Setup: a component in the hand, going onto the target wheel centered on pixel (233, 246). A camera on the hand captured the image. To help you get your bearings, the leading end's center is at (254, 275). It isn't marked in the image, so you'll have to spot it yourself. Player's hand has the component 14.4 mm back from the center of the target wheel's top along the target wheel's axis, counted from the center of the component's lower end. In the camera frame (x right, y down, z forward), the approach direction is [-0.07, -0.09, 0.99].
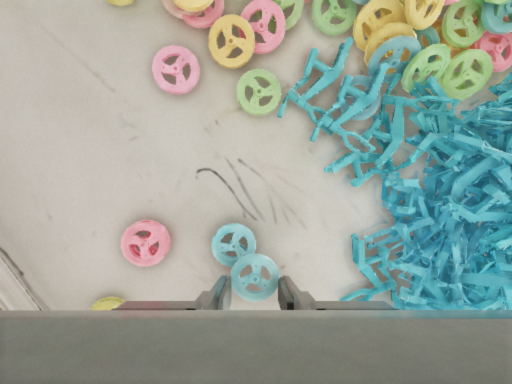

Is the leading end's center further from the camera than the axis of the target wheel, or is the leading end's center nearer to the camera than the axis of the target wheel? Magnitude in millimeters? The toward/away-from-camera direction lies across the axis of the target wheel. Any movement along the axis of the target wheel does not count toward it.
15.3 mm further

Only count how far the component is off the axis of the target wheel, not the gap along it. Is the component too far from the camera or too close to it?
Too far from the camera, by 15.3 mm.

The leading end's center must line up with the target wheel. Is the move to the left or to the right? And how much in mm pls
12.7 mm left

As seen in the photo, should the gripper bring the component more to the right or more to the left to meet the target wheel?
It should bring it more to the left.

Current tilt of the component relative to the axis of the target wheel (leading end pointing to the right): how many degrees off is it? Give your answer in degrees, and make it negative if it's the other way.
4
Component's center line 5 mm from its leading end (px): (255, 279)
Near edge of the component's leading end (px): (253, 252)
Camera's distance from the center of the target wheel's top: 16.5 cm
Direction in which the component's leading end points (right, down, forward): [-0.01, -0.09, 1.00]
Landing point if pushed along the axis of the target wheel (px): (253, 266)
